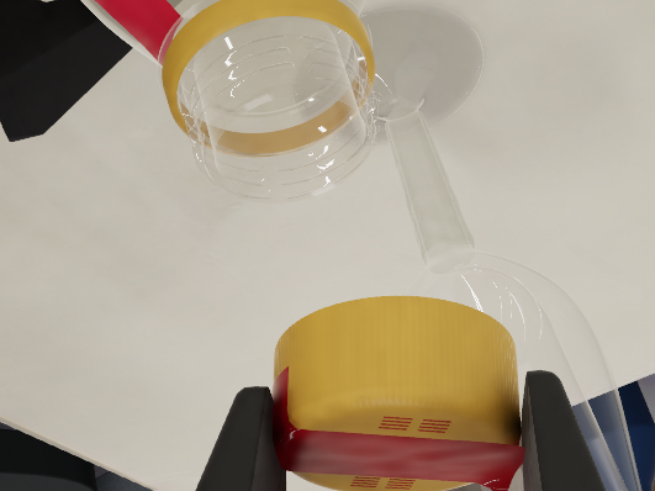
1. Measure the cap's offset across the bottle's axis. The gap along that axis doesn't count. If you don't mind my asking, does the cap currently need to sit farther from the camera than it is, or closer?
farther
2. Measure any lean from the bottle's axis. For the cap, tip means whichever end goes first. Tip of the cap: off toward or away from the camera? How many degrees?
Away, 2.8°
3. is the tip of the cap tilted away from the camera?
yes
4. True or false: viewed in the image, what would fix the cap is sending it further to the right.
False
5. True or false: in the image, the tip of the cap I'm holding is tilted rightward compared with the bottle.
True
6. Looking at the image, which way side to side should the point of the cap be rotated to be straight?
Left
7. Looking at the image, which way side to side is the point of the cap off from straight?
Right
